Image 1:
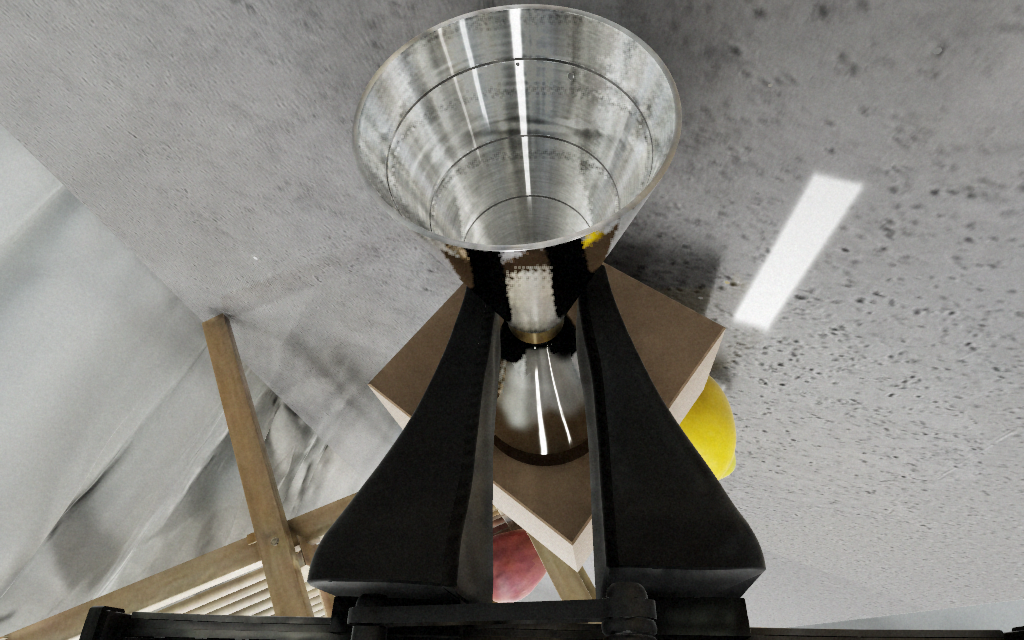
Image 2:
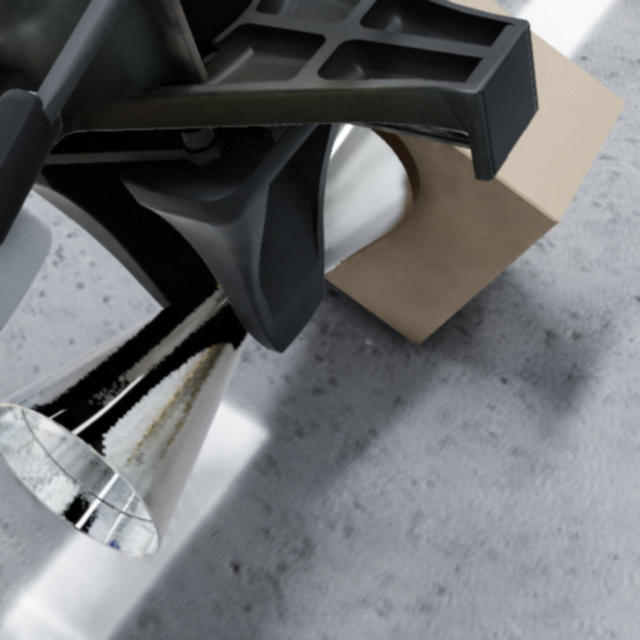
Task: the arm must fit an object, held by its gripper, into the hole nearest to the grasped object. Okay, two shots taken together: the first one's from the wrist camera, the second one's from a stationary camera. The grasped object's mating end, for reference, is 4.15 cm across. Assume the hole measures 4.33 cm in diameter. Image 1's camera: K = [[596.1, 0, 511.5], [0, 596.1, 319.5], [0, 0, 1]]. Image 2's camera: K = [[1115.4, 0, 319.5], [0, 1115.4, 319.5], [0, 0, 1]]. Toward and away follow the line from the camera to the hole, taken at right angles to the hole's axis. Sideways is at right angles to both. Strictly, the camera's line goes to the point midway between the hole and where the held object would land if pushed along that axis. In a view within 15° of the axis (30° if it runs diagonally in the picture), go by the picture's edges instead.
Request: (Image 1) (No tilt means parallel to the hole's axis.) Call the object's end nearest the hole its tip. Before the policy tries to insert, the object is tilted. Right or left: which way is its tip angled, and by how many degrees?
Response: Left, 2 degrees
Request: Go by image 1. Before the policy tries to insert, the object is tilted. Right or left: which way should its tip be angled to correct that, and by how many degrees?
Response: Right, 2 degrees
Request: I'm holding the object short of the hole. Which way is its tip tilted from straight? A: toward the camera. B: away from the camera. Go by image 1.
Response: B
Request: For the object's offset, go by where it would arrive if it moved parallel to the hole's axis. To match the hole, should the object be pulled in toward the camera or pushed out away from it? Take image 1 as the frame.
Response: Pulled in
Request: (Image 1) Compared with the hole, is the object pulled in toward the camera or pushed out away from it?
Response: Pushed out
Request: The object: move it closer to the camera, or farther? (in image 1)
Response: Closer
